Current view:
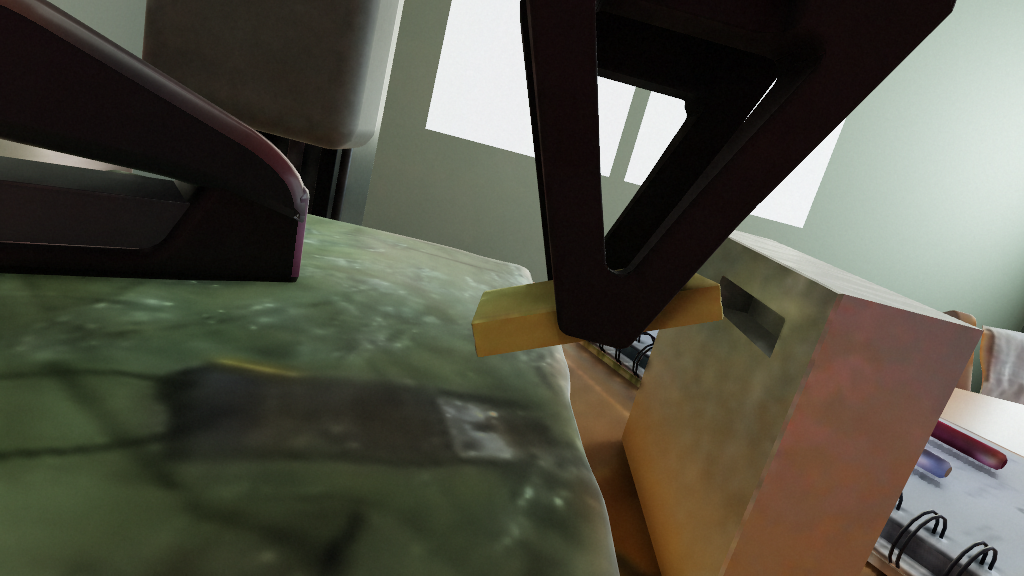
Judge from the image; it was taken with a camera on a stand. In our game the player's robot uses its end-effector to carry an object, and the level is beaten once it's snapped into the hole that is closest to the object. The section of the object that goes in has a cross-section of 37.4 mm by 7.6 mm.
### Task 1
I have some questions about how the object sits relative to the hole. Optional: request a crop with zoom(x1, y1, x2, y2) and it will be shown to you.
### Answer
zoom(260, 0, 820, 560)
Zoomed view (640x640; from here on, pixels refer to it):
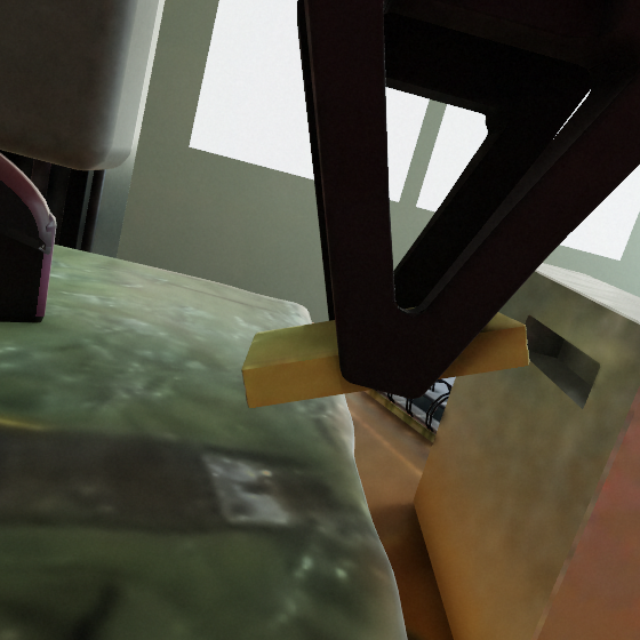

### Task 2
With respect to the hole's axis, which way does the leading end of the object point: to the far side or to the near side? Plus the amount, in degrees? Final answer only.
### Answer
near side, 2.0 deg

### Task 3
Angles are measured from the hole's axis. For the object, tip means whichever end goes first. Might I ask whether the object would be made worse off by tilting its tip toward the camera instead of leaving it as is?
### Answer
Yes

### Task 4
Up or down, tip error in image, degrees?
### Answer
Up 23.4°

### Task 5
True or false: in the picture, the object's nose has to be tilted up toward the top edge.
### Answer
False

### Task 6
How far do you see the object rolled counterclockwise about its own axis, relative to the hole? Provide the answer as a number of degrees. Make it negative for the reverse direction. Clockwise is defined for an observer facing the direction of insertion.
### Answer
5.1

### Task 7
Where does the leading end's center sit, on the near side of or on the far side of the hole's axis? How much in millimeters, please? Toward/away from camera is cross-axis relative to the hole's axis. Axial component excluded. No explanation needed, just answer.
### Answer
near side, 0.2 mm

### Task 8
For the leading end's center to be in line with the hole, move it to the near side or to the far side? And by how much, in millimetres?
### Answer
far side, 0.2 mm

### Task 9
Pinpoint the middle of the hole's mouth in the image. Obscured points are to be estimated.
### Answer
(552, 354)

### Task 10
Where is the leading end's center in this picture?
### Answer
(497, 326)

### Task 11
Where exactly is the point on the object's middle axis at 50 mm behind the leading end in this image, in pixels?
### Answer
(254, 363)

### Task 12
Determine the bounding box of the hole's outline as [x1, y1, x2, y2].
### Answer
[516, 312, 601, 409]

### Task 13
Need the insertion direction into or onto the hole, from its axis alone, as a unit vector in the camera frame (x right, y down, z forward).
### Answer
[0.97, 0.25, 0.03]

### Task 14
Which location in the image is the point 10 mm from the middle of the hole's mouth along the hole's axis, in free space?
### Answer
(505, 342)

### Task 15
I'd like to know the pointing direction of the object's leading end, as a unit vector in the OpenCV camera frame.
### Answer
[0.99, -0.15, -0.03]

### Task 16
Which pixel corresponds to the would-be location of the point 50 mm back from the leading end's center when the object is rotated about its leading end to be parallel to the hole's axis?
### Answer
(259, 264)

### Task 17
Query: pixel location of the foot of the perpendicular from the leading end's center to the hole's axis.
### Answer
(493, 339)

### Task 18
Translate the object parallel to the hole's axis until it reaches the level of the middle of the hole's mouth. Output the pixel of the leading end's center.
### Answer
(556, 341)
